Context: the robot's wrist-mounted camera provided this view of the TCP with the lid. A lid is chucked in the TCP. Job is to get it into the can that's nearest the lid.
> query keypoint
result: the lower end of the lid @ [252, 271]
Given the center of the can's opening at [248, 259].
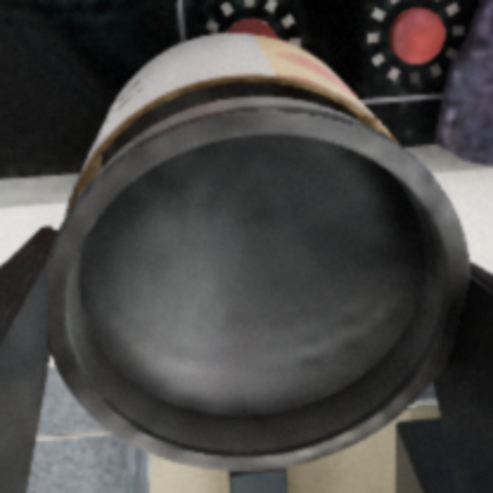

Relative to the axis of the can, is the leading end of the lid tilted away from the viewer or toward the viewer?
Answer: Toward

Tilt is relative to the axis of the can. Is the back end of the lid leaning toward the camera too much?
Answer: No

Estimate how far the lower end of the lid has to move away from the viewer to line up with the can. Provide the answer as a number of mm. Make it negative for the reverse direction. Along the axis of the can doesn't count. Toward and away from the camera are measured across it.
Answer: 0.9

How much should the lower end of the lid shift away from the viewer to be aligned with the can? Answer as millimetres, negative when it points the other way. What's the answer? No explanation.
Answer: 0.9

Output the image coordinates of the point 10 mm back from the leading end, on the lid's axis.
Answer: [259, 304]

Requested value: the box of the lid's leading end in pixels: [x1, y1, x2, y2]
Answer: [65, 94, 432, 413]

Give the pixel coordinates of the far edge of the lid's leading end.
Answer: [277, 410]

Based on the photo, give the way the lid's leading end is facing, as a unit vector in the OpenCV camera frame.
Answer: [-0.09, -0.50, 0.86]

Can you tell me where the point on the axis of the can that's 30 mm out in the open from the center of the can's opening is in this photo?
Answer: [263, 343]

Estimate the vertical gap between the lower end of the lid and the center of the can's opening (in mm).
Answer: 7.1

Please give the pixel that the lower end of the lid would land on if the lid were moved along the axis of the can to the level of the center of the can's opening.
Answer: [248, 254]
